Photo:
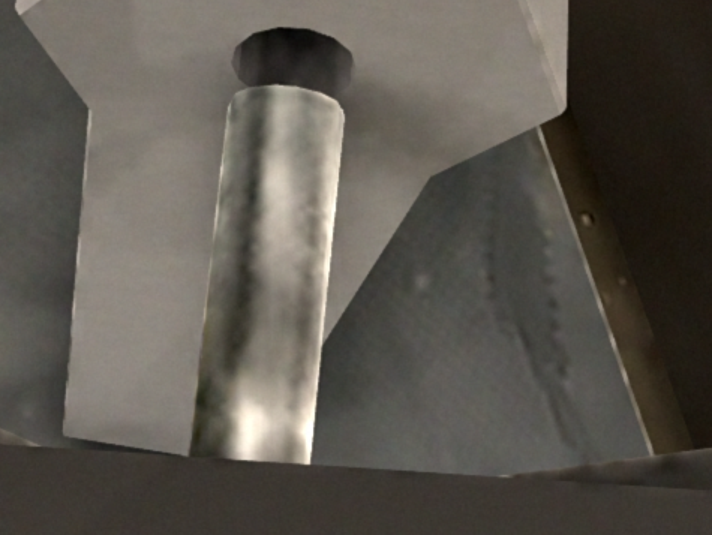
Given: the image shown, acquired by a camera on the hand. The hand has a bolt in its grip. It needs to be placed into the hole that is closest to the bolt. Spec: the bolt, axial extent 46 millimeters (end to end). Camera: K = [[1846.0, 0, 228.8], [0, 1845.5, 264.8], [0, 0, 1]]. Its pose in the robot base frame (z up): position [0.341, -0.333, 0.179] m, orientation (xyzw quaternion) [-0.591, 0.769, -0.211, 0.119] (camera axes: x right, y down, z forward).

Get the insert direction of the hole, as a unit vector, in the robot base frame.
[0.93, -0.37, 0.00]
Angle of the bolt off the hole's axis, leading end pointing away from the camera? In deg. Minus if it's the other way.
-14
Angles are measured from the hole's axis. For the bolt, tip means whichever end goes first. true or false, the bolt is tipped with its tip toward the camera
true
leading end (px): (287, 102)
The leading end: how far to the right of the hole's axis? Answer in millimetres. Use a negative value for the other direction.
-0.2
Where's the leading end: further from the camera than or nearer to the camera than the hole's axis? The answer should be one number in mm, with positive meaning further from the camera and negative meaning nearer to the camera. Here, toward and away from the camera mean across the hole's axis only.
+0.8
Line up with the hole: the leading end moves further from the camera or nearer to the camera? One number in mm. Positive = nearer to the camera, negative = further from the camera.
+0.8
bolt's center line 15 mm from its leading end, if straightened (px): (266, 296)
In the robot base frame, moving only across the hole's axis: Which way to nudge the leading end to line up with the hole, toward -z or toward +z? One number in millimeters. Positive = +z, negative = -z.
+0.8
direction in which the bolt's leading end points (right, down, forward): [0.11, -0.96, 0.25]
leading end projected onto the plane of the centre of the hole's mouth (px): (290, 71)
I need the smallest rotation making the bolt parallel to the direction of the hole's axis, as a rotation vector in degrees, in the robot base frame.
[5, 13, 0]
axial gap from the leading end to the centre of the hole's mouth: 2.5 mm
